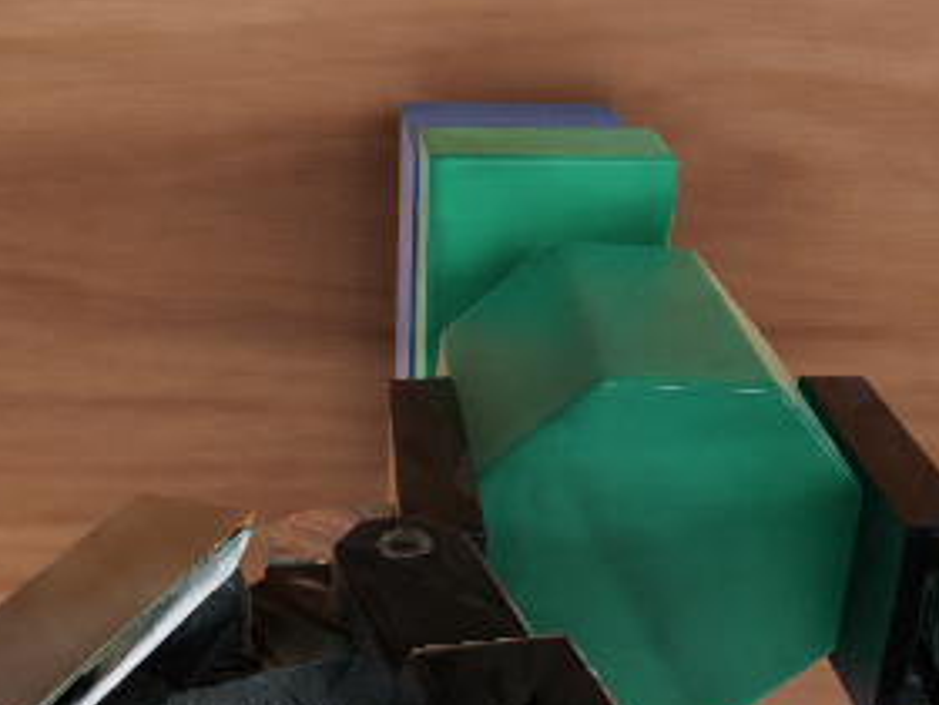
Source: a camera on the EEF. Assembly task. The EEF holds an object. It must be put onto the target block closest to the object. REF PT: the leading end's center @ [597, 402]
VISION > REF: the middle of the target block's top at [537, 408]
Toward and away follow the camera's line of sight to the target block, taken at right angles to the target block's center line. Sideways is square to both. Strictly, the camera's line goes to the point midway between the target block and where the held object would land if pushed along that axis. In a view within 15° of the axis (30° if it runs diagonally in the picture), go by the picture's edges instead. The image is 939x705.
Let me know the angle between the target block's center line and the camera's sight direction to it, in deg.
24.3
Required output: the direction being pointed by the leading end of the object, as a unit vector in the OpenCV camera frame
[-0.02, -0.50, 0.87]
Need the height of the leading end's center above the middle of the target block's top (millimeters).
5.4
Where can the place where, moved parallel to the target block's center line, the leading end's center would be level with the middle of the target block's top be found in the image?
[590, 385]
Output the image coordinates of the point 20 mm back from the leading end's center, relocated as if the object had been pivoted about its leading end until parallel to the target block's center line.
[627, 476]
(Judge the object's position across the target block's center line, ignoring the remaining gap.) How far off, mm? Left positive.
-6.8 mm
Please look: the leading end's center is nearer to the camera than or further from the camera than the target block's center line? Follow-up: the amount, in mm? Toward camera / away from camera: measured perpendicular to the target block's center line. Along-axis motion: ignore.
0.5 mm nearer
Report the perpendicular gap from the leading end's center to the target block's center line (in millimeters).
6.8
